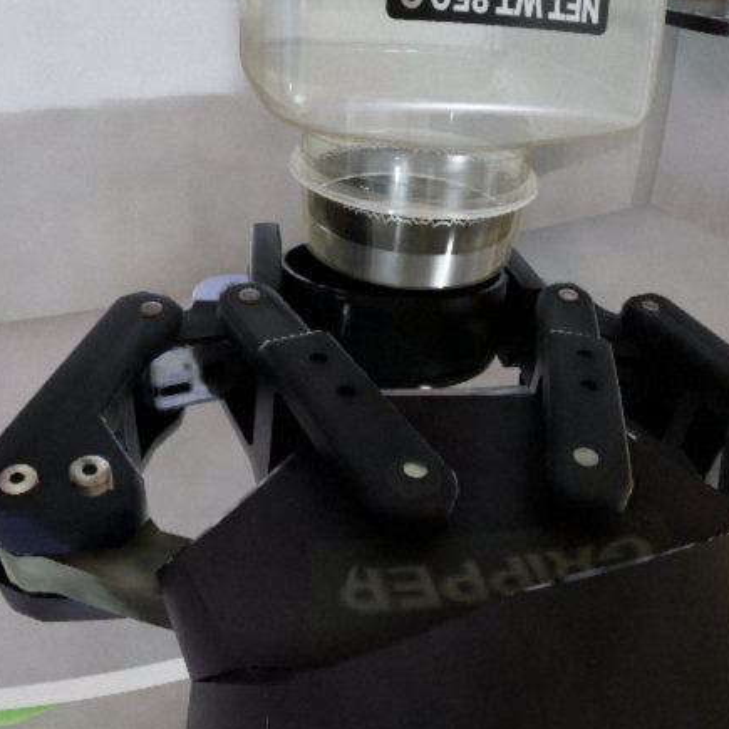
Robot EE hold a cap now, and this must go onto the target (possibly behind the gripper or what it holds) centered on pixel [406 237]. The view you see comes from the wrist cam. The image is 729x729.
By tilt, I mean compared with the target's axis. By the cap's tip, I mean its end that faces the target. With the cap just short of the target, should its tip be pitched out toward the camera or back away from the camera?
Out toward the camera
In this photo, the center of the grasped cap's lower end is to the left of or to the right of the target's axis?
Left
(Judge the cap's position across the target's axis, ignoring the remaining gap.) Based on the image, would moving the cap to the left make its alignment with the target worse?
Yes
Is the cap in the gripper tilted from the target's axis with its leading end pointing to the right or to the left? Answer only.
Left
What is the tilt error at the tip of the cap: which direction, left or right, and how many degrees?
Left, 2°
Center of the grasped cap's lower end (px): (393, 262)
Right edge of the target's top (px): (510, 249)
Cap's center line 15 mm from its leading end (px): (387, 321)
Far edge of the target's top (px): (410, 199)
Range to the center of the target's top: 14.5 cm
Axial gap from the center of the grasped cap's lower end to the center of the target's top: 6.7 mm
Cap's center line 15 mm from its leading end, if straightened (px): (386, 316)
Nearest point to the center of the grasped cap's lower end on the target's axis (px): (403, 263)
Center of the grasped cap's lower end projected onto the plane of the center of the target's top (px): (396, 236)
